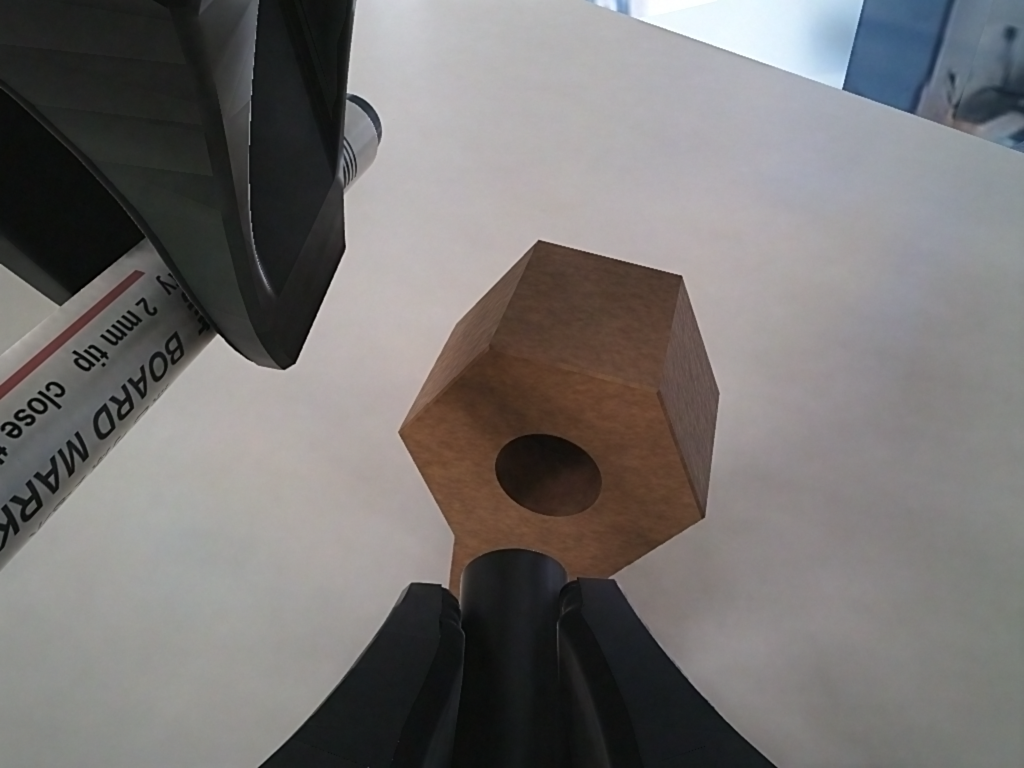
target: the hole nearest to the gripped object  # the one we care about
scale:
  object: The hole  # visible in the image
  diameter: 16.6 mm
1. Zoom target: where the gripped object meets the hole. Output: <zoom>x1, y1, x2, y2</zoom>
<zoom>190, 248, 710, 768</zoom>
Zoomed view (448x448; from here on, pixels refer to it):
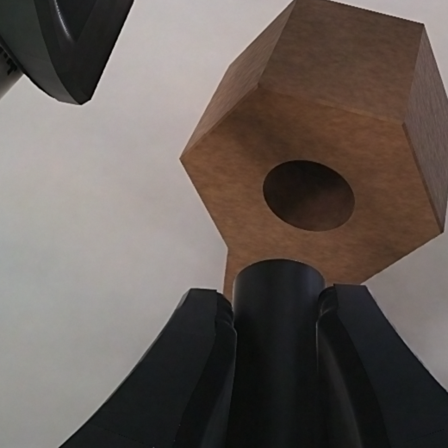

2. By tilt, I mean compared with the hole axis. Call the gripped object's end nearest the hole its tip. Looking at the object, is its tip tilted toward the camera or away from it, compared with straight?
toward

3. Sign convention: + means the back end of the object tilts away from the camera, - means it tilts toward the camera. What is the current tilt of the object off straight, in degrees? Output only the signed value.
+5

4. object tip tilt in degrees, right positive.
-14

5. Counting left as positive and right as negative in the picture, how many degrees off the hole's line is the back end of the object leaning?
-14°

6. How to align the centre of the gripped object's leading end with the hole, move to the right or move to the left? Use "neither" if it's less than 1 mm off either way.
neither

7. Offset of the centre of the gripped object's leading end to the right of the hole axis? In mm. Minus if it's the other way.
0

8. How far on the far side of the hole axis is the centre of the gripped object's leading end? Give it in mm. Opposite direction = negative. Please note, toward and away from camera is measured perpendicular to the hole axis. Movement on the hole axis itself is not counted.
0
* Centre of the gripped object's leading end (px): (279,284)
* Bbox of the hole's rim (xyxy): [262, 160, 354, 231]
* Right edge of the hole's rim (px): (353,211)
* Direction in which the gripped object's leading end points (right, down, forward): [0.01, -0.70, 0.71]

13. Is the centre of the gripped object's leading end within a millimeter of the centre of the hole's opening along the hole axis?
No
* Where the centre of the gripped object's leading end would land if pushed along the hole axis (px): (308,196)
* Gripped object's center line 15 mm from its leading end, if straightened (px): (254,363)
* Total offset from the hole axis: 0 mm
